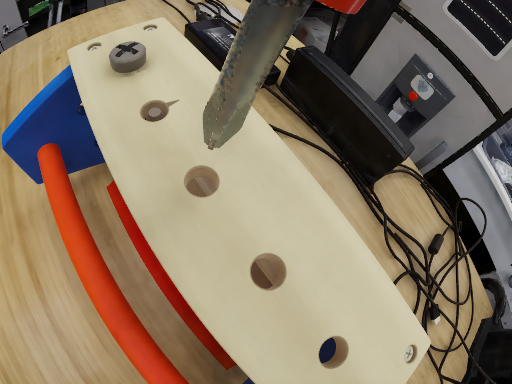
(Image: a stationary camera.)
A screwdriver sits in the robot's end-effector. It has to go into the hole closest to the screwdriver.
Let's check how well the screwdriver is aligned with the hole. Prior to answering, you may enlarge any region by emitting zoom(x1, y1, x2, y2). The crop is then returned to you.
zoom(140, 50, 300, 210)
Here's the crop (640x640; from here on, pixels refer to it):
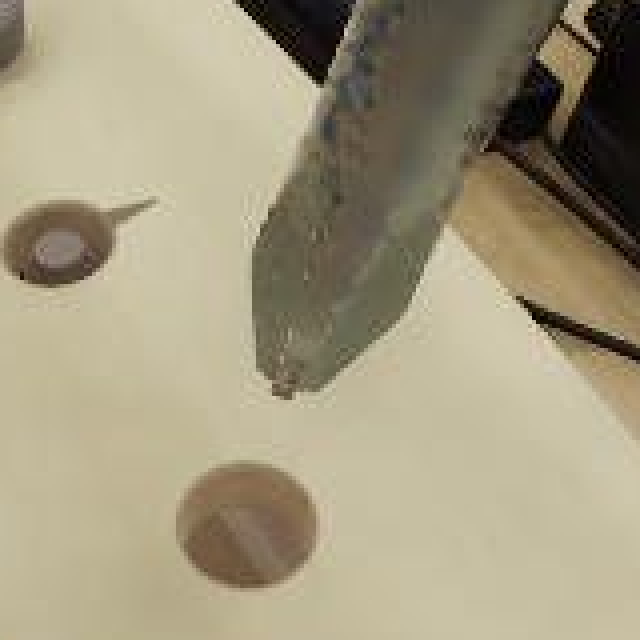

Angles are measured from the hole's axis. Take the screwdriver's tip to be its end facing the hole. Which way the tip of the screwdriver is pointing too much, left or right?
It points too much to the left.

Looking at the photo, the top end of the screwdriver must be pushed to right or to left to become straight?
left

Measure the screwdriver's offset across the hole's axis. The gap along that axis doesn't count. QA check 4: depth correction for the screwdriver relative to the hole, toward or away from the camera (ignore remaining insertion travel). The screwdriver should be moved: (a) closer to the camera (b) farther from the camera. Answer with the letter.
a

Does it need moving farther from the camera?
No.

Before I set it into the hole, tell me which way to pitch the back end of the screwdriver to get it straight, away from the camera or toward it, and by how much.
Toward the camera by 3°

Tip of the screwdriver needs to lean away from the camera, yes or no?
Yes

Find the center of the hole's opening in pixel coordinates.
[247, 523]

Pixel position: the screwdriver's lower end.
[287, 377]

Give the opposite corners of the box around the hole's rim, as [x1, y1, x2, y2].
[182, 465, 312, 584]

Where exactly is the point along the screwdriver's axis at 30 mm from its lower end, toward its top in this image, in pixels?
[429, 63]

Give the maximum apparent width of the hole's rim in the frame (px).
132 px

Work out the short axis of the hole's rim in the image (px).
118 px

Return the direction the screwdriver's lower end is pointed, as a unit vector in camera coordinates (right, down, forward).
[-0.39, 0.44, 0.81]

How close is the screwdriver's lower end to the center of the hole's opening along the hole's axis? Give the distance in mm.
19.1 mm

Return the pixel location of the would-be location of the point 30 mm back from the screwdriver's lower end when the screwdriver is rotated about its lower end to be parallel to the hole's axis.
[345, 61]

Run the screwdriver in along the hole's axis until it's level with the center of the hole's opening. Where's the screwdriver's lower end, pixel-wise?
[269, 494]
